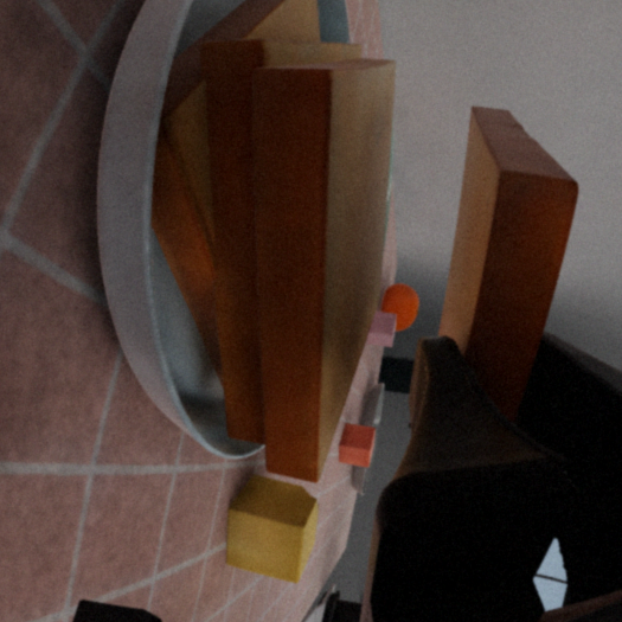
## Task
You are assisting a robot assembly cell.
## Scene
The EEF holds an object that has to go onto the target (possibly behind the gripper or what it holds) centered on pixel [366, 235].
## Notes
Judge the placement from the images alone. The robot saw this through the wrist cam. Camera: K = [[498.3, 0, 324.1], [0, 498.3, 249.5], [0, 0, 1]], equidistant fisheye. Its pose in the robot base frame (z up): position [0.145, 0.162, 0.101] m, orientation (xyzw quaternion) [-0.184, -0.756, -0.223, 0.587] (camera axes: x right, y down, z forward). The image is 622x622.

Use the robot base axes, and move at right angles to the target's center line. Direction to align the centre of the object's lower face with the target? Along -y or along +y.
-y

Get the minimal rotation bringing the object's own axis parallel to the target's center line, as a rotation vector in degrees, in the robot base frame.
[1, 0, 0]

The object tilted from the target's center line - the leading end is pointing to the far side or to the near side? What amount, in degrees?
Near side, 1°

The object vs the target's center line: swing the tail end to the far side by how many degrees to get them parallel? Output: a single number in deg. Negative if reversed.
-1

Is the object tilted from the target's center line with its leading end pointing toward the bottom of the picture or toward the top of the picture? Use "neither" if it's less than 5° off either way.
neither

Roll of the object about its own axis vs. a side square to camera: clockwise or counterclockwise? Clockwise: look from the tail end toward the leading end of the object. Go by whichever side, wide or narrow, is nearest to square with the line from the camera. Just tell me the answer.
Counterclockwise

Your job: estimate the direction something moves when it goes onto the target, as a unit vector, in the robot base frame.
[0.00, 0.00, -1.00]

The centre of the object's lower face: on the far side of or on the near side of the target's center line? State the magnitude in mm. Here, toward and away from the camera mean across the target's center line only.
Unclear from this view: probably between 1.0 mm to the near side and 11.0 mm to the far side. A closer look or another angle would help.

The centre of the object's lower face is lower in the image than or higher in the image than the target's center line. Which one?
Lower

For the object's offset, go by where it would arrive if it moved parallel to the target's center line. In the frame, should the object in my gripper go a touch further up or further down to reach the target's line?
up

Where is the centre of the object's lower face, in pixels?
[454, 301]

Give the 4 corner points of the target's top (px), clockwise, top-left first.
[331, 70], [396, 57], [379, 300], [318, 486]

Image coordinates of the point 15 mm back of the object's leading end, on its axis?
[499, 307]

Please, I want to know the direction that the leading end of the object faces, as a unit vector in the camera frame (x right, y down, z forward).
[-0.97, -0.13, 0.20]

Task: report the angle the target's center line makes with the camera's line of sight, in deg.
82°

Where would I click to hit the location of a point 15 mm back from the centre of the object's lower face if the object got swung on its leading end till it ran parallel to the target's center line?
[499, 306]

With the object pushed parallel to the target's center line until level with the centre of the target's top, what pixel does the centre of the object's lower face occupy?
[360, 288]

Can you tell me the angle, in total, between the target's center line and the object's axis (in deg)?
1°
